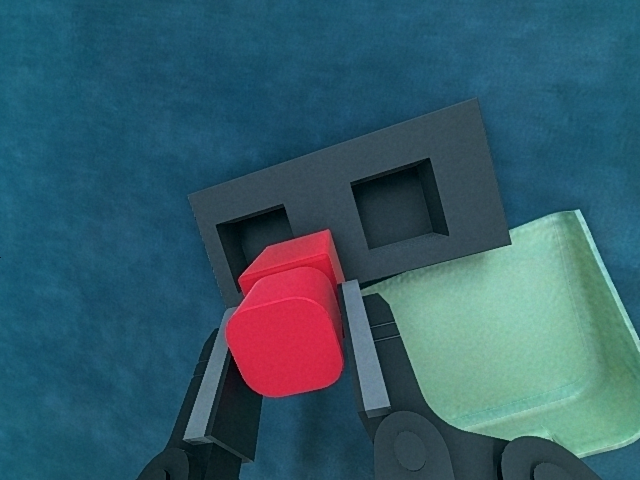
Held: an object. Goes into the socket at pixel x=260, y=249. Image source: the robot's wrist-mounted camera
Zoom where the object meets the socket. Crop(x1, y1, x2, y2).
crop(160, 130, 470, 440)
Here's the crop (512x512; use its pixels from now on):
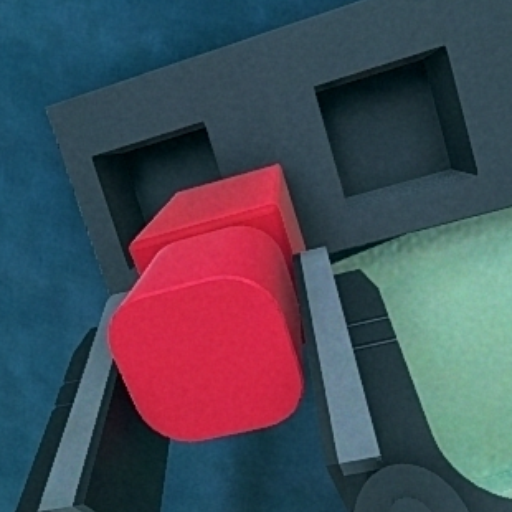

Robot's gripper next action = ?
Tilt the object's rear end 3 degrees to the left and 8 degrees toward the top of the picture, pivoting on its leading end. Move the object 24.7 mm to the left and 7.9 mm toward the top of the picture. Then push it straight in.

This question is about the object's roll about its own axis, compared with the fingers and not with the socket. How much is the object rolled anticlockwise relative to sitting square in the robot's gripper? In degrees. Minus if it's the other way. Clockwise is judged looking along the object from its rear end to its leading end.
1
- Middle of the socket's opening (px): (165, 198)
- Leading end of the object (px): (243, 228)
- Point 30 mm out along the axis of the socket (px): (121, 218)
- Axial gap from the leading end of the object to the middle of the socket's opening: 4.1 mm
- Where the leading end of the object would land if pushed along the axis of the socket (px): (245, 225)
